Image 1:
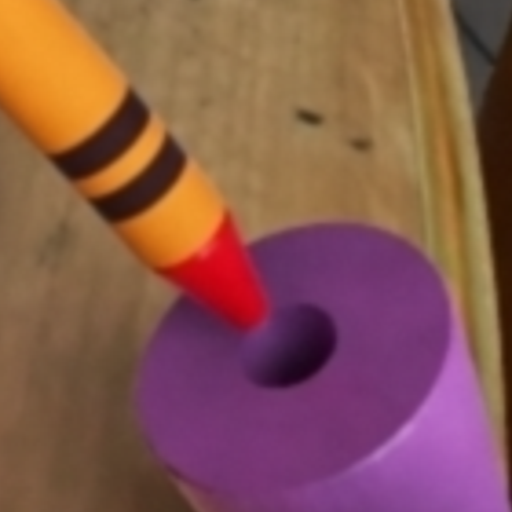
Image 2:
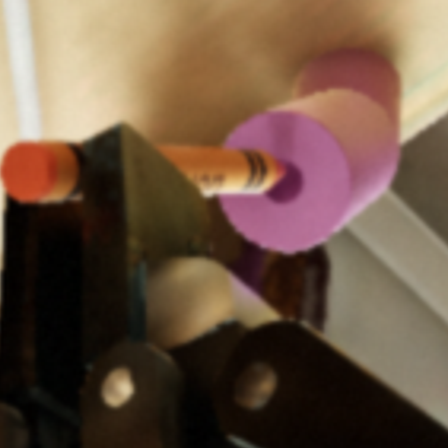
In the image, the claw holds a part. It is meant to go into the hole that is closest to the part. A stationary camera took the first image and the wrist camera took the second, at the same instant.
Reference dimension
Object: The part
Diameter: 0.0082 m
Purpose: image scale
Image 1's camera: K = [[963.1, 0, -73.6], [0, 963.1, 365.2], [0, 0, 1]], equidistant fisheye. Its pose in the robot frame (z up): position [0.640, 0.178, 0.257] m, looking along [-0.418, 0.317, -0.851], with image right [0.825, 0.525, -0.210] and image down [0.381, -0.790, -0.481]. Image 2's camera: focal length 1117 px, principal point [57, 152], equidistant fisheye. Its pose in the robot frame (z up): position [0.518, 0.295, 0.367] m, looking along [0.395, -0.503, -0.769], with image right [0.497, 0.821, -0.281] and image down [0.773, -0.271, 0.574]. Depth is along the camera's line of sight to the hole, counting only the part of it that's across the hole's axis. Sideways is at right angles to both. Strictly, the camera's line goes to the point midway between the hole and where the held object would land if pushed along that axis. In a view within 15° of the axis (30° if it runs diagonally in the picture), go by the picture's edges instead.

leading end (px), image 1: [254, 318]
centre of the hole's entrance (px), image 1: [287, 345]
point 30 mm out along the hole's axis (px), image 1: [123, 62]
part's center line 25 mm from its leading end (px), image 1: [72, 102]
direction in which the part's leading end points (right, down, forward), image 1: [0.68, 0.60, 0.42]
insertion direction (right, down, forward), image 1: [0.57, 0.60, 0.55]
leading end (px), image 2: [277, 170]
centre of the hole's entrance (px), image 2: [282, 181]
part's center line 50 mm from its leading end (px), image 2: [163, 170]
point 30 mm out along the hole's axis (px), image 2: [231, 210]
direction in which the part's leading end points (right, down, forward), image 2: [0.54, 0.01, 0.84]
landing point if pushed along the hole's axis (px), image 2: [281, 168]
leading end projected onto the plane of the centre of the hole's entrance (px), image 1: [264, 336]
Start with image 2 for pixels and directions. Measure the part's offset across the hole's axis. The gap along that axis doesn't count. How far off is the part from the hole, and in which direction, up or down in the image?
2.4 mm up
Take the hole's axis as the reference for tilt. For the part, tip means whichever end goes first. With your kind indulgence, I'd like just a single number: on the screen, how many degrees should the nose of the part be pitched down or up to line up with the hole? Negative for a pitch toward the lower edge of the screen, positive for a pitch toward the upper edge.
+9.7°
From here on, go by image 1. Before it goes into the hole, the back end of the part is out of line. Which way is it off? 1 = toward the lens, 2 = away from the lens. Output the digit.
2
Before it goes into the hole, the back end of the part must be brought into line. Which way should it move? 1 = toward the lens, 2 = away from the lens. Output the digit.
1
